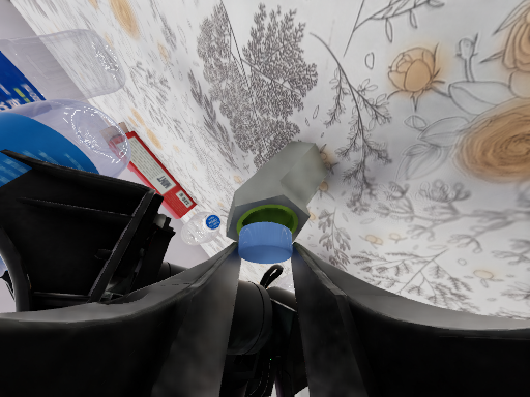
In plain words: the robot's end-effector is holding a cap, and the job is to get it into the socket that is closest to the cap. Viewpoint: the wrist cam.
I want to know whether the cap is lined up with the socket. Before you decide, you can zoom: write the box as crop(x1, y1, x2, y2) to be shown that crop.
crop(210, 180, 320, 290)
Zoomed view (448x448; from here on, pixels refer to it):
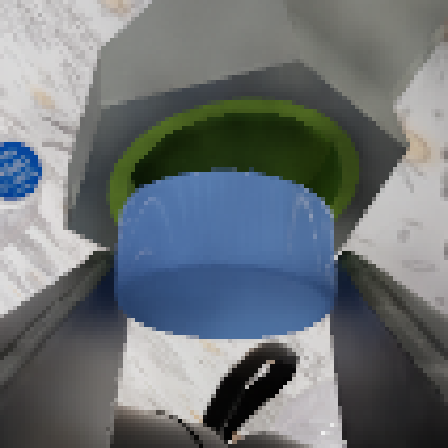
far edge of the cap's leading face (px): [237, 261]
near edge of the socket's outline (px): [223, 115]
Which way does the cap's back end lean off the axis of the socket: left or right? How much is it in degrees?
left, 9.6°
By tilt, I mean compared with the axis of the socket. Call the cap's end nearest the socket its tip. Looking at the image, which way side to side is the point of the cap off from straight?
Right
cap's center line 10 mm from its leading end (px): [225, 282]
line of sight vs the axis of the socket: 50.6°
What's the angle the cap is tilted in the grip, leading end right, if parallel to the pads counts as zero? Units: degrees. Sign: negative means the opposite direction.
1.0
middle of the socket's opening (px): [235, 190]
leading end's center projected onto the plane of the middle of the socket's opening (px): [221, 189]
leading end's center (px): [226, 220]
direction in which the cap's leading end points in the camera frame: [0.02, -0.80, 0.60]
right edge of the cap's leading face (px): [332, 218]
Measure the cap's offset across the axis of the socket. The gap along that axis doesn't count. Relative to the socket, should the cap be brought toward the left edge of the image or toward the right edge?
It should be brought toward the right edge.
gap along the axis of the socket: 6 mm
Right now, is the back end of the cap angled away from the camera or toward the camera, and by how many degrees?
Away from the camera, 11.0 degrees
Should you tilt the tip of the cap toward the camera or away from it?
away
